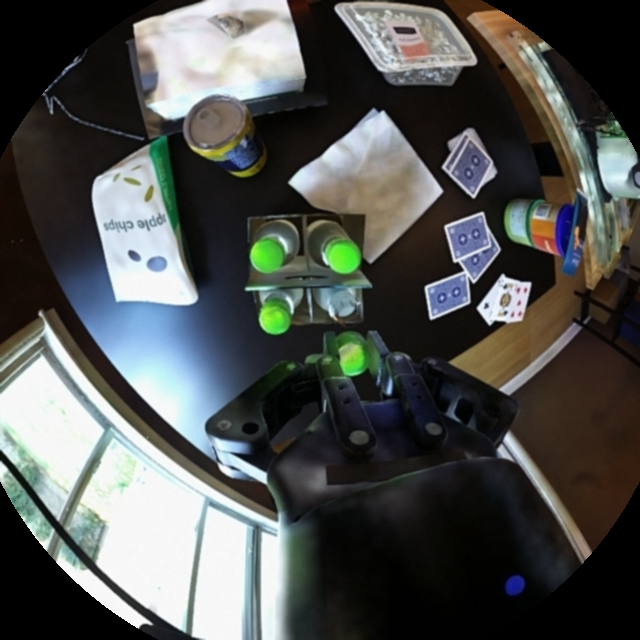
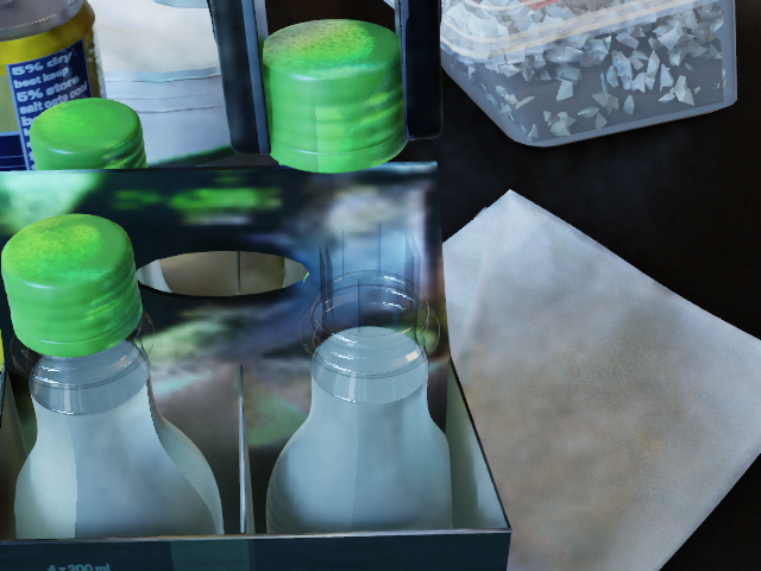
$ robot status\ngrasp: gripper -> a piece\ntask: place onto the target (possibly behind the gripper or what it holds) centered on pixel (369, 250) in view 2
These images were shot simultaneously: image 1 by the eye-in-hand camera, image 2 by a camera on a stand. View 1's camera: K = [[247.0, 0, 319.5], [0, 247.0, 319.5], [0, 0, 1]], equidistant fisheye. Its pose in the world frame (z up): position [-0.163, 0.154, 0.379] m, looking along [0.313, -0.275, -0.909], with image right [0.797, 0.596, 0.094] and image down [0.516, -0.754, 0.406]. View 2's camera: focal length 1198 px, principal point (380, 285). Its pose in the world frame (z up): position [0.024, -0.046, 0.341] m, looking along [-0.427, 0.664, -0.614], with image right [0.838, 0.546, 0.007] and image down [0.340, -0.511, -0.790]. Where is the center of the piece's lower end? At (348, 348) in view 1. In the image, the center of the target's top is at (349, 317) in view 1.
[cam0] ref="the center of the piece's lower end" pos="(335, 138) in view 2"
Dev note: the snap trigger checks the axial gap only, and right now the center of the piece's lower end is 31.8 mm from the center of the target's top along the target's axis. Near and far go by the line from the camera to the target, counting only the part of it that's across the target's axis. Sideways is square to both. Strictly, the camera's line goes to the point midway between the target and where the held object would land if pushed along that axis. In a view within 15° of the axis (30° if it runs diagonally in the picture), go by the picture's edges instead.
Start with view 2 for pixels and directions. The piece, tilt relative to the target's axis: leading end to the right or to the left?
Right
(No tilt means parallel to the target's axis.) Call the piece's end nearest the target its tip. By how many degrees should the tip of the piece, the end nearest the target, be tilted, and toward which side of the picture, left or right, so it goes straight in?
2° to the left
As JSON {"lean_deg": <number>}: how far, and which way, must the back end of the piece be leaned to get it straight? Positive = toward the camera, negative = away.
{"lean_deg": 4}
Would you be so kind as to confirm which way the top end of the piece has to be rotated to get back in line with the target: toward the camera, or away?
Toward
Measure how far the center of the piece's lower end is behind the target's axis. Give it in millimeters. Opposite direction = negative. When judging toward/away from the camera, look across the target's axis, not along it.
-10.1
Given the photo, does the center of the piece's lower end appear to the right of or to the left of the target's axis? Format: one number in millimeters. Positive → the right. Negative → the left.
-6.2
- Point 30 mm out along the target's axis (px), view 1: (358, 334)
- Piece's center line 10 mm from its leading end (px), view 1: (351, 354)
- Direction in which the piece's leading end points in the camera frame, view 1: [-0.07, -0.34, 0.94]
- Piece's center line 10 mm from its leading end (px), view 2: (333, 86)
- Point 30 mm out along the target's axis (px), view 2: (370, 118)
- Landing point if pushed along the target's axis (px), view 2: (338, 281)
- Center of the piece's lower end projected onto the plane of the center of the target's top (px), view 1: (341, 328)
